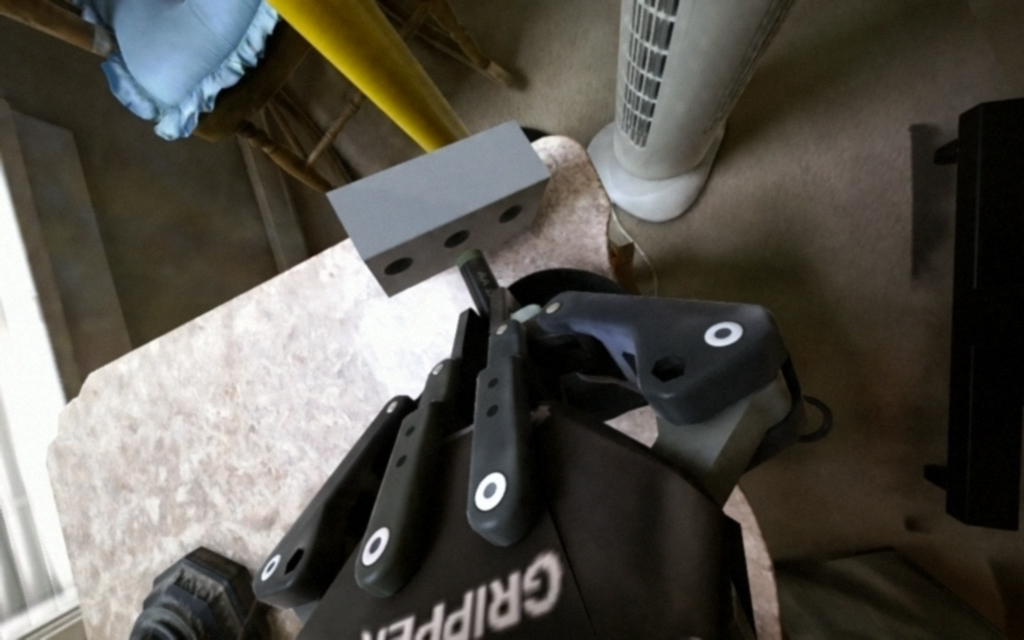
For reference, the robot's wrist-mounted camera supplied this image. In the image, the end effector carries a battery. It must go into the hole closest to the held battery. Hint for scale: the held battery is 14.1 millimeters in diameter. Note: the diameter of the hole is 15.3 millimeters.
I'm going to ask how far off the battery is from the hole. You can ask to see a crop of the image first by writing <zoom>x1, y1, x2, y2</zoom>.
<zoom>390, 190, 520, 320</zoom>
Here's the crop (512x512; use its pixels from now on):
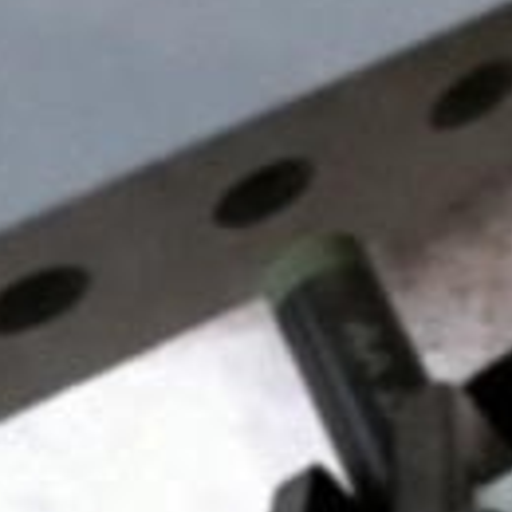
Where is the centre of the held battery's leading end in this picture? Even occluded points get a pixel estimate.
(310, 261)
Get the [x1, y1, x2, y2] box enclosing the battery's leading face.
[257, 223, 363, 297]
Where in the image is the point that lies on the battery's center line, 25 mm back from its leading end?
(387, 424)
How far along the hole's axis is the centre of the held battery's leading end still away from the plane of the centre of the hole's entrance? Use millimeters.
14.1 mm
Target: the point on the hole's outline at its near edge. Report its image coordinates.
(252, 172)
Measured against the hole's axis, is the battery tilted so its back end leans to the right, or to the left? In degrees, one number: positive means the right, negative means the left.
-5
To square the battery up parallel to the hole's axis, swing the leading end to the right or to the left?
left
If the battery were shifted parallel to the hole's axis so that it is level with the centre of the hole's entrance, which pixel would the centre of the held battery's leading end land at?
(255, 168)
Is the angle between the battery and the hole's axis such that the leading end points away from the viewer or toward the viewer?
away
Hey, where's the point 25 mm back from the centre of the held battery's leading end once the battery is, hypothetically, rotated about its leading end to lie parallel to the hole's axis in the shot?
(411, 431)
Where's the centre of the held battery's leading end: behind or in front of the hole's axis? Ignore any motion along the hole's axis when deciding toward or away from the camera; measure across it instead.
in front
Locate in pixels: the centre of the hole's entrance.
(264, 193)
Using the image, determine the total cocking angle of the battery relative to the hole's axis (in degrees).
15°
